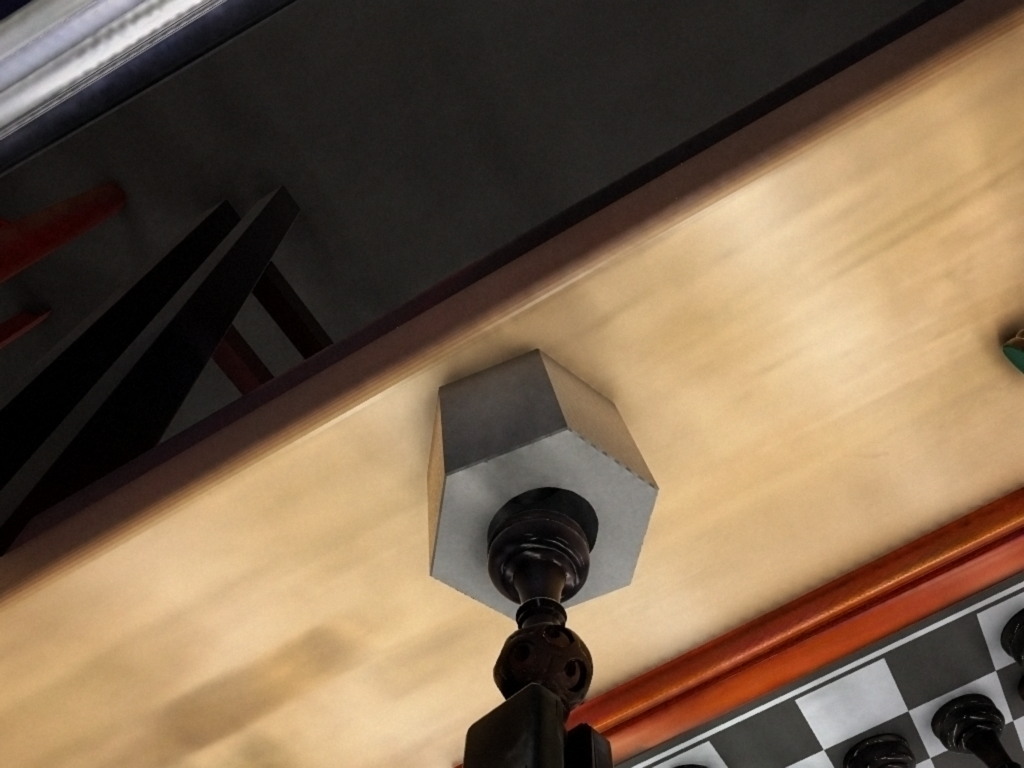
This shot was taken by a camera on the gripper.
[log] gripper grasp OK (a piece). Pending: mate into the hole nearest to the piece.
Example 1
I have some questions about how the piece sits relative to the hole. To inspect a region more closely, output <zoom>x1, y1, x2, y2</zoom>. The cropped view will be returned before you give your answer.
<zoom>410, 430, 680, 700</zoom>
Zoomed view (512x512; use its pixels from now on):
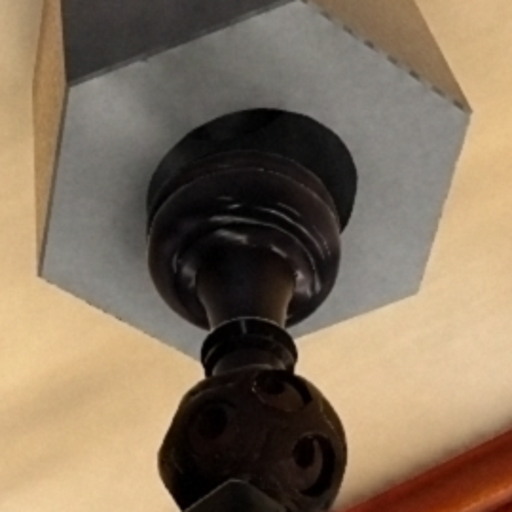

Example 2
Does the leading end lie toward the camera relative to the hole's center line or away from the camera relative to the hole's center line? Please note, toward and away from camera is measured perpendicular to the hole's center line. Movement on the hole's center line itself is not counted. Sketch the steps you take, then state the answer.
Leading end at (242, 223), hole at (253, 197)
Gap along the axis ≈ 1.9 mm
Pushed straight in, it lands at (240, 215)
Its miss has a component of 14.2 px away from the camera
Scale that way ≈ 5.3 px/mm
Offset = 14.2 / 5.3 = 2.7 mm
So: Away

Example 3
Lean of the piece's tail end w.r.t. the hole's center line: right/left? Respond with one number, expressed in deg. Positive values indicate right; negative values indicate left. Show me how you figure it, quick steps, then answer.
Leading end at (242, 223)
30 mm back along its center line: (247, 375)
If it were straight, that would be at (278, 376)
The difference has a component of 29.6 px left
At about 7.84 px/mm, that's 29.6 / 7.84 = 3.8 mm
Its tail end leans asin(3.8 / 30) = 7° that way, so its leading end points right
So: -7

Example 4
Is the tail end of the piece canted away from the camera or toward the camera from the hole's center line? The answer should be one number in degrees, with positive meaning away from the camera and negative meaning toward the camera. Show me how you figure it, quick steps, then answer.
Leading end at (242, 223)
30 mm back along its center line: (247, 375)
If it were straight, that would be at (278, 376)
The difference has a component of 6.7 px toward the camera
At about 5.7 px/mm, that's 6.7 / 5.7 = 1.2 mm
Its tail end leans asin(1.2 / 30) = 2° that way, so its leading end points away from the camera
So: -2
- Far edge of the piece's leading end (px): (260, 296)
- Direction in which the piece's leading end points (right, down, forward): [0.01, -0.44, 0.90]
